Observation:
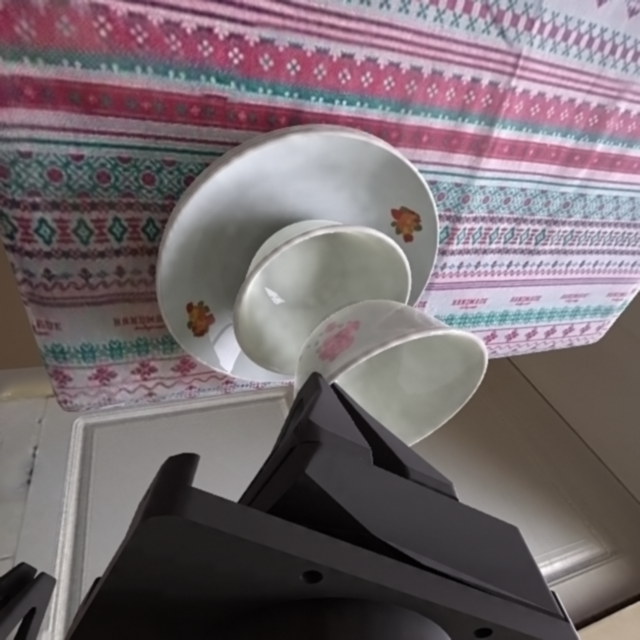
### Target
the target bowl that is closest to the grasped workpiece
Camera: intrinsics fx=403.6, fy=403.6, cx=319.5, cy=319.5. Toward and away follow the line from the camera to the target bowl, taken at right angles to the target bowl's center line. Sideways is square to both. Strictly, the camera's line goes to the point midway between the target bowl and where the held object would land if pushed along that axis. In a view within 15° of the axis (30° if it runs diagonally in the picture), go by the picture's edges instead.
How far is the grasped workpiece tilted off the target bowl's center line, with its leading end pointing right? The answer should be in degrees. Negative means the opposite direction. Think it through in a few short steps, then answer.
Leading end at (349, 335)
50 mm back along its center line: (389, 403)
If it were straight, that would be at (386, 401)
The difference has a component of 2.0 px right
At about 2.0 px/mm, that's 2.0 / 2.0 = 1.0 mm
Its back end leans asin(1.0 / 50) = 1° that way, so its leading end points left
Final answer: -1
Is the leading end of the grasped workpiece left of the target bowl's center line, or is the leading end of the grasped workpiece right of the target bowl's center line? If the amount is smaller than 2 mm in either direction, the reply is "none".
right
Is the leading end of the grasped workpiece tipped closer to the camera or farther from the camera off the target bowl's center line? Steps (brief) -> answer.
Leading end at (349, 335)
50 mm back along its center line: (389, 403)
If it were straight, that would be at (386, 401)
The difference has a component of 3.7 px farther from the camera
At about 1.05 px/mm, that's 3.7 / 1.05 = 3.5 mm
Its back end leans asin(3.5 / 50) = 4° that way, so its leading end points closer to the camera
Final answer: closer
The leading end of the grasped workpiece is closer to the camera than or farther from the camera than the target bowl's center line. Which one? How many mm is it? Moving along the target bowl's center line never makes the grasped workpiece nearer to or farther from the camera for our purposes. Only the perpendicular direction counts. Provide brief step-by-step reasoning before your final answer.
Leading end at (349, 335), target bowl at (327, 311)
Gap along the axis ≈ 11.0 mm
Pushed straight in, it lands at (342, 323)
Its miss has a component of 17.8 px farther from the camera
Scale that way ≈ 1.18 px/mm
Offset = 17.8 / 1.18 = 15.1 mm
Final answer: 15.1 mm farther
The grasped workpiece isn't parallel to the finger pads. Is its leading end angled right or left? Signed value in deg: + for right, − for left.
-26
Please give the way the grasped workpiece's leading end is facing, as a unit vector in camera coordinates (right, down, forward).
[-0.36, -0.66, 0.66]
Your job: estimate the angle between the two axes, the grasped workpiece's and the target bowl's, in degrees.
4
